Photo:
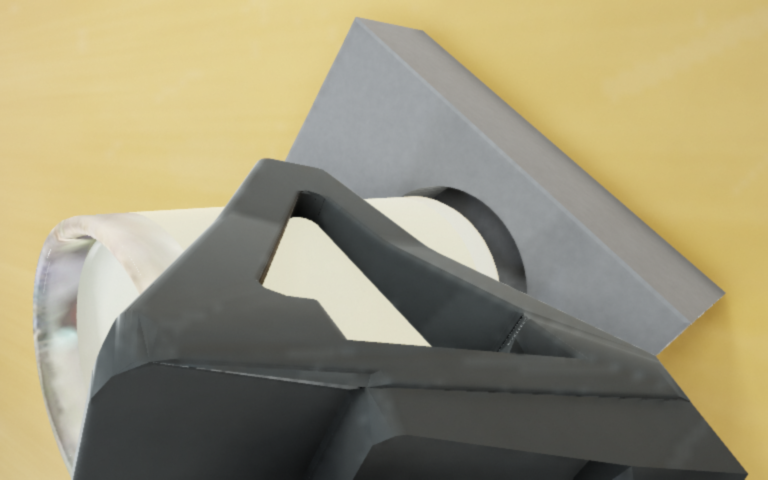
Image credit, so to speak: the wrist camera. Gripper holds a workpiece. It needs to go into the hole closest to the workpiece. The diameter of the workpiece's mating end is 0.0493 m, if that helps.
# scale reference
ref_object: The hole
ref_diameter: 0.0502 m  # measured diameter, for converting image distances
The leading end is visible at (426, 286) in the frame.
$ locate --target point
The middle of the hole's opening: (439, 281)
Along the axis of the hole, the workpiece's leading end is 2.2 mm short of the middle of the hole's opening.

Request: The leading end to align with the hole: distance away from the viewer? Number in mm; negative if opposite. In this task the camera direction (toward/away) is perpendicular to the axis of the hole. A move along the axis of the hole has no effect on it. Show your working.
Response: Leading end at (426, 286), hole at (439, 281)
Gap along the axis ≈ 2.2 mm
Pushed straight in, it lands at (431, 284)
Its miss has a component of 8.5 px away from the viewer
Scale that way ≈ 3.03 px/mm
Offset = 8.5 / 3.03 = 2.8 mm
Final answer: -2.8

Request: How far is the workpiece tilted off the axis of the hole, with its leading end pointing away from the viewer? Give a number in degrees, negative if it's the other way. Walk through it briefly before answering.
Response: Leading end at (426, 286)
30 mm back along its center line: (344, 310)
If it were straight, that would be at (348, 310)
The difference has a component of 4.4 px away from the viewer
At about 3.1 px/mm, that's 4.4 / 3.1 = 1.4 mm
Its rear end leans asin(1.4 / 30) = 3° that way, so its leading end points toward the viewer
Final answer: -3

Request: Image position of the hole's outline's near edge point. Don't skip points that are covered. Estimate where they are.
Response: (520, 256)

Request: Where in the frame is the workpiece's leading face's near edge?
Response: (497, 263)

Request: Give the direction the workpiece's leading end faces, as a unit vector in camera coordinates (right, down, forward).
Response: [0.67, -0.13, 0.73]

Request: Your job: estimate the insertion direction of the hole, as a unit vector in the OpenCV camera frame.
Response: [0.64, -0.13, 0.76]

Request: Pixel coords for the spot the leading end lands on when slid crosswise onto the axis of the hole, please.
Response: (434, 283)
